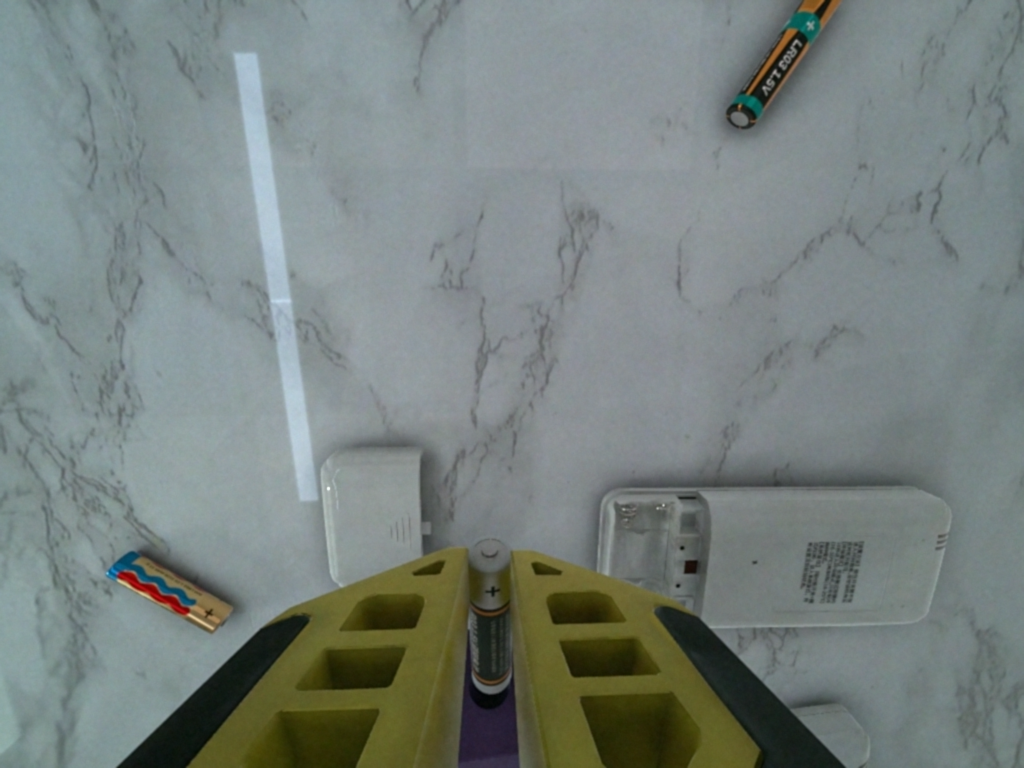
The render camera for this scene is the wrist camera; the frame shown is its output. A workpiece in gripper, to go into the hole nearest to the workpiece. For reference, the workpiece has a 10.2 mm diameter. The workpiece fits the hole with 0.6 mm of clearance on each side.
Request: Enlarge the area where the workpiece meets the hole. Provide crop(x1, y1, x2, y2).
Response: crop(370, 530, 570, 730)
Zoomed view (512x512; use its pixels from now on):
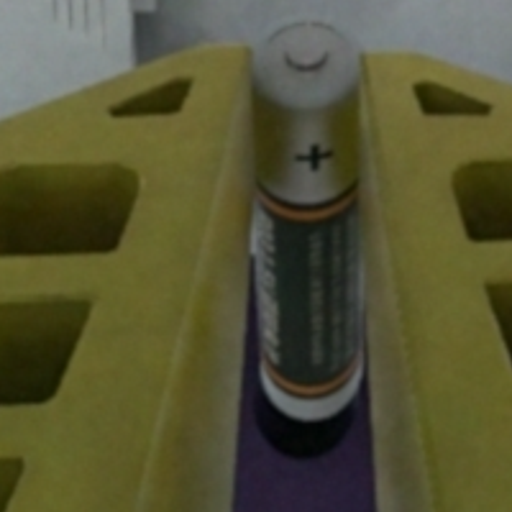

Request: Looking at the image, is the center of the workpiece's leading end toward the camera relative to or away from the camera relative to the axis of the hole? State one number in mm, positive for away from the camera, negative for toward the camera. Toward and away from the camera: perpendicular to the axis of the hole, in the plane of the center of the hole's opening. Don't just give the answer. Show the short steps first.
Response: Leading end at (312, 367), hole at (305, 394)
Gap along the axis ≈ 10.8 mm
Pushed straight in, it lands at (312, 412)
Its miss has a component of 18.6 px toward the camera
Scale that way ≈ 10.84 px/mm
Offset = 18.6 / 10.84 = 1.7 mm
Answer: -1.7

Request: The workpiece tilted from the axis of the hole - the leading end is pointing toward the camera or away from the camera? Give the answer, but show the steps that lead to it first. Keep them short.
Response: If it were straight, the workpiece would be seen about 21° from end-on
It's seen about 29° from end-on
Its tail end leans 29 - 21 = 8° away from the camera, so its leading end points toward the camera
Answer: Toward

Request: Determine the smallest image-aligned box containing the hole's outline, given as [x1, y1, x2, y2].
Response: [252, 335, 357, 459]

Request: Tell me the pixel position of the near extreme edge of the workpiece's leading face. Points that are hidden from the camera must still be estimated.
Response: (313, 423)

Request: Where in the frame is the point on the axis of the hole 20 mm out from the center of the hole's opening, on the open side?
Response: (303, 306)

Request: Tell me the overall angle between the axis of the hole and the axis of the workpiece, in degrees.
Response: 8 degrees
